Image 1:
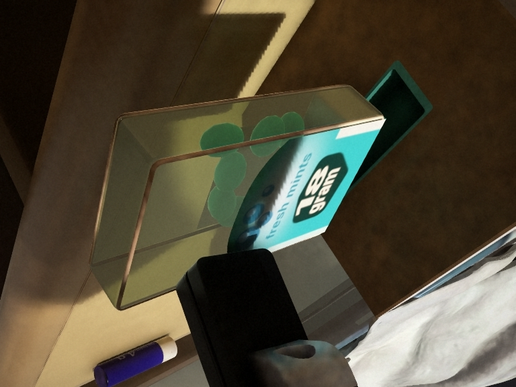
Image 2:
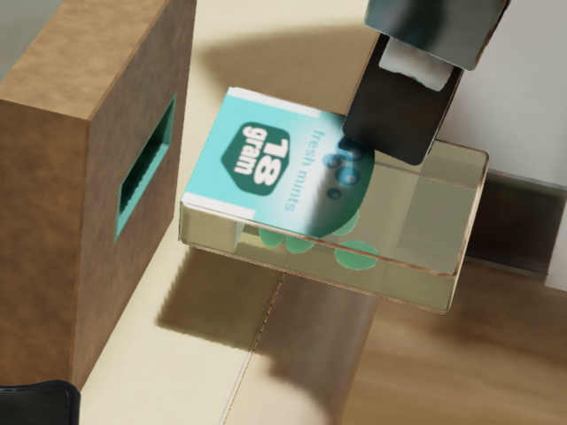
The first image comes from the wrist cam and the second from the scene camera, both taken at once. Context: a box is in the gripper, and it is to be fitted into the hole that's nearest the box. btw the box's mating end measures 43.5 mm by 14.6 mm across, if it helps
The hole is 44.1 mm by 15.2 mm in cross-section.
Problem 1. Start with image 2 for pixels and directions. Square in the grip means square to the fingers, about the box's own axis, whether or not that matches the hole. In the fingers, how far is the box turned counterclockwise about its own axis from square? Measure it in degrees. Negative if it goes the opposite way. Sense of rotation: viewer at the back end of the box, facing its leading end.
16
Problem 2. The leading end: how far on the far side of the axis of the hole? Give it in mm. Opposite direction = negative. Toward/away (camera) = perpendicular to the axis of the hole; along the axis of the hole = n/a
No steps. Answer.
-1.2
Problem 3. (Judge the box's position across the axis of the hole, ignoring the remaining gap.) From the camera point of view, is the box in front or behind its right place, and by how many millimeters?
In front, 1.2 mm
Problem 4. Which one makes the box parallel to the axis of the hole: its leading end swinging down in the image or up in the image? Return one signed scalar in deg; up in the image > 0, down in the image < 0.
-1
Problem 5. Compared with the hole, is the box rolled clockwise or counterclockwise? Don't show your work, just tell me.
counterclockwise
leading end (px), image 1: (336, 162)
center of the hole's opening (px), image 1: (362, 139)
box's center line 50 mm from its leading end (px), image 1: (189, 204)
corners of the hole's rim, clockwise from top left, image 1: (393, 67), (427, 110), (337, 200), (311, 162)
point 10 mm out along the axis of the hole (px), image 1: (341, 145)
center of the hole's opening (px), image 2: (146, 165)
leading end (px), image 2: (204, 162)
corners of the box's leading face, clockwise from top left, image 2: (230, 84), (227, 124), (177, 243), (178, 204)
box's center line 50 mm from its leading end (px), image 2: (397, 211)
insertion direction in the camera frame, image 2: [-0.96, -0.23, 0.13]
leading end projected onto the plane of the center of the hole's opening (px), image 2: (149, 149)
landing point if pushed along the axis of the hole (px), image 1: (368, 152)
